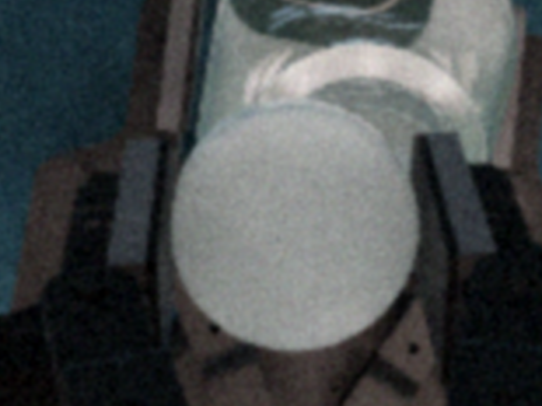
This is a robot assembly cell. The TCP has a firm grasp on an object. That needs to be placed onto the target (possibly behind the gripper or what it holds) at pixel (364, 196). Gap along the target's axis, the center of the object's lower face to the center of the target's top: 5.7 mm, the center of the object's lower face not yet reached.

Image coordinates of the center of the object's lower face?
(292, 217)

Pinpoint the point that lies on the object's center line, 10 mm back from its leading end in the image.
(295, 229)

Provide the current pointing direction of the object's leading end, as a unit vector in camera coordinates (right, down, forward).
[-0.07, -0.12, 0.99]

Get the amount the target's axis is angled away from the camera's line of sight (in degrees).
25 degrees

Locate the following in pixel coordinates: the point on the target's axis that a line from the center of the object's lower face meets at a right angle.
(366, 211)

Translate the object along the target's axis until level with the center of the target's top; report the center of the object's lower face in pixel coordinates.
(293, 202)

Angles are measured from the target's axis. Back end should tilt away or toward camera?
away

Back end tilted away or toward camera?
toward

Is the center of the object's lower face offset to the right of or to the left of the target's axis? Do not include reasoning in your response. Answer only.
Left

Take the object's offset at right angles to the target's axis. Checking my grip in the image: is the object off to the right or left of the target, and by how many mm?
Left, 11.9 mm
